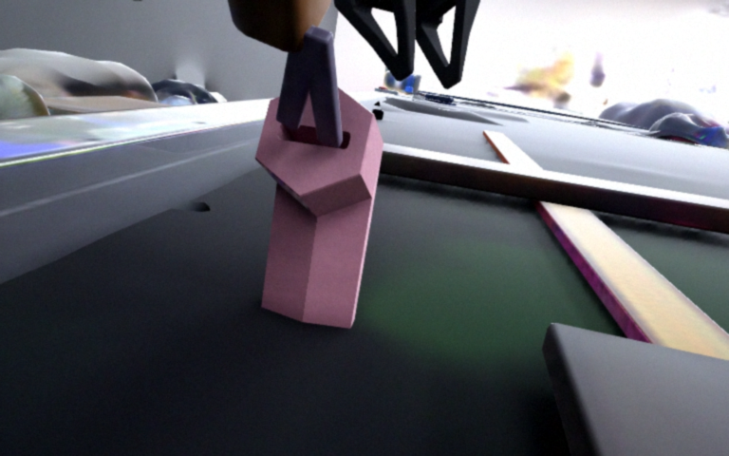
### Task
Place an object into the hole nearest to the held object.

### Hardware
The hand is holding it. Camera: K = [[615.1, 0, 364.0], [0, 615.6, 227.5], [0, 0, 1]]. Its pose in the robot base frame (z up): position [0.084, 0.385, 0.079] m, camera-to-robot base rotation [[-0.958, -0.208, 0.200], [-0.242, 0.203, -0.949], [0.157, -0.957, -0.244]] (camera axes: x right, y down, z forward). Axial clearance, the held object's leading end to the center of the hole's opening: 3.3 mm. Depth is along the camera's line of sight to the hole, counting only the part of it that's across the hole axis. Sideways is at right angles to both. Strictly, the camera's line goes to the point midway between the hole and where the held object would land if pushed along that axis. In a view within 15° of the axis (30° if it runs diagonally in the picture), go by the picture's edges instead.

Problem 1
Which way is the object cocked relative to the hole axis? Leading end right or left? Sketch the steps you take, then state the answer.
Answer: Leading end at (309, 132)
30 mm back along its center line: (304, 63)
If it were straight, that would be at (274, 73)
The difference has a component of 31.3 px right
At about 5.03 px/mm, that's 31.3 / 5.03 = 6.2 mm
Its tail end leans asin(6.2 / 30) = 12° that way, so its leading end points left
Answer: left
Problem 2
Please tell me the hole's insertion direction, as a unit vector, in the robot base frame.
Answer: [0.00, -0.90, -0.44]
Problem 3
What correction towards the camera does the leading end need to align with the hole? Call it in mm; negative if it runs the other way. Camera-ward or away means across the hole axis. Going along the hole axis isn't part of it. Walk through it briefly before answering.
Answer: Leading end at (309, 132), hole at (313, 135)
Gap along the axis ≈ 3.3 mm
Pushed straight in, it lands at (312, 137)
Its miss has a component of 0.7 px towards the camera
Scale that way ≈ 3.64 px/mm
Offset = 0.7 / 3.64 = 0.2 mm
Answer: -0.2
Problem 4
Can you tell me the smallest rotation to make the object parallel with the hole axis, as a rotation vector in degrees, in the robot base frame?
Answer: [-7, 4, -9]
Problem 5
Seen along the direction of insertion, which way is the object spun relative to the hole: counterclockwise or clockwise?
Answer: It's spun clockwise.
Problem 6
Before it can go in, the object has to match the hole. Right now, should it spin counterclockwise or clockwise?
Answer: counterclockwise
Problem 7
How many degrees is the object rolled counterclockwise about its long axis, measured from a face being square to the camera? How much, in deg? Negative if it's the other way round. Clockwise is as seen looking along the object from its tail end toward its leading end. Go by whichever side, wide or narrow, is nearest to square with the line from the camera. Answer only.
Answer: -29
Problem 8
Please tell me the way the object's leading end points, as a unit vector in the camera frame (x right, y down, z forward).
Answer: [-0.05, 0.31, 0.95]
